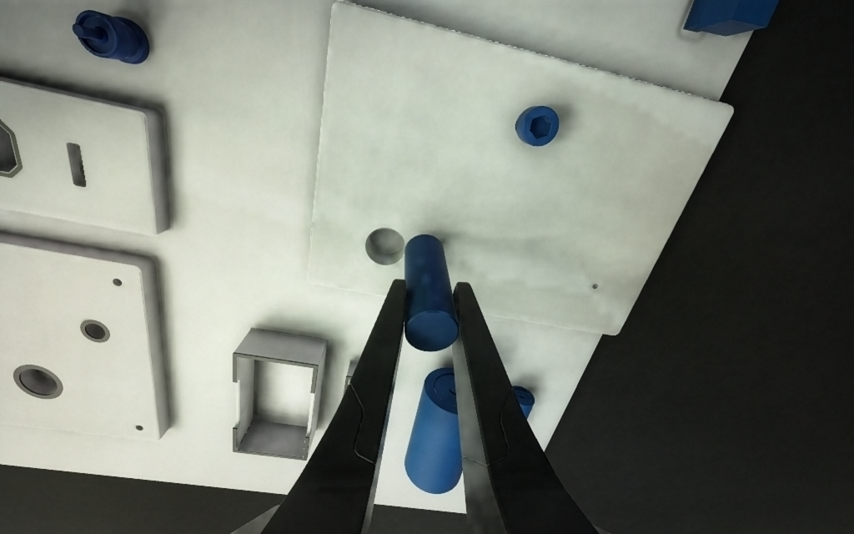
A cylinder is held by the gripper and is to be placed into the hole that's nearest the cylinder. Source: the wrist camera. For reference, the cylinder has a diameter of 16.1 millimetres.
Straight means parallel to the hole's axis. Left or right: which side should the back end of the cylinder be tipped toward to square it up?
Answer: Left
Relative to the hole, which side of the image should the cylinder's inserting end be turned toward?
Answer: Right
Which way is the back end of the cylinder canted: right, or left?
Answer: It's canted right.
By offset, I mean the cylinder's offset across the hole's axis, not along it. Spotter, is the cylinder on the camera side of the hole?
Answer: Yes
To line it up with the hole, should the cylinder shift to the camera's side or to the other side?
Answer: the other side
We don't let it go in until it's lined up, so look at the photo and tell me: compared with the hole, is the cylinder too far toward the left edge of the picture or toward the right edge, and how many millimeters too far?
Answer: Toward the right edge, 16.1 mm
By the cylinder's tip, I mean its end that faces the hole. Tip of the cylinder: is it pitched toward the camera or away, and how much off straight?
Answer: Toward, 7°
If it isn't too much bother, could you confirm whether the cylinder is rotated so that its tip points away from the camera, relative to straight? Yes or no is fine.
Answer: No
